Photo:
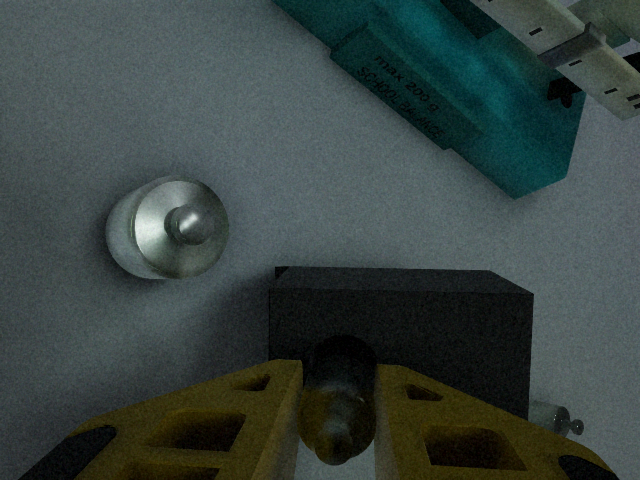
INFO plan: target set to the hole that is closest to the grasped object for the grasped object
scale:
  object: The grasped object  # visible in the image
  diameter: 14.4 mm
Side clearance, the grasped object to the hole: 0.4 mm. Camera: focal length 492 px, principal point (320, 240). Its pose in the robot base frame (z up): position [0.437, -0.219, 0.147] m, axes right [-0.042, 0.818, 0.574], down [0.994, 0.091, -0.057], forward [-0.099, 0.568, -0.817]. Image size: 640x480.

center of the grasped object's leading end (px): (340, 386)
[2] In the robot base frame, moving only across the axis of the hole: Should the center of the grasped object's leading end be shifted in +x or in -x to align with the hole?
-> -x
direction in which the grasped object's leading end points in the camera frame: [0.09, -0.16, 0.98]
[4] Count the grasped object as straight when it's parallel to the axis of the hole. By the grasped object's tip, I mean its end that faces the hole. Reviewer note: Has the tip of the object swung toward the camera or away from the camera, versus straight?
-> The tip has swung 5° toward the camera.
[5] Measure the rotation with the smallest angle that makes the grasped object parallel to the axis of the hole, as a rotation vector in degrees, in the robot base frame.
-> [-1, -4, -3]
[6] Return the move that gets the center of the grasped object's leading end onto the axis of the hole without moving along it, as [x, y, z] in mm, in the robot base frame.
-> [-2.5, 0.1, 0.7]
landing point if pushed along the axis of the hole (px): (340, 381)
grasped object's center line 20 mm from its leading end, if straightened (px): (336, 431)
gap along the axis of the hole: 3.1 mm
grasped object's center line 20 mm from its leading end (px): (334, 440)
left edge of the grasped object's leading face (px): (305, 382)
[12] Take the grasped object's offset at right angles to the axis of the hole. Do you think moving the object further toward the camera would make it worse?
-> No
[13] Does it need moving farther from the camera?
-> No.
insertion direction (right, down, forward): [0.07, -0.08, 0.99]
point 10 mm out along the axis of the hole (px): (342, 387)
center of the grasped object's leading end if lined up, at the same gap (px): (343, 374)
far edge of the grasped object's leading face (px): (337, 418)
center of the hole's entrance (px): (343, 369)
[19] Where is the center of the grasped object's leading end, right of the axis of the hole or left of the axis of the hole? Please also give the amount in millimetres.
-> left, 0.3 mm
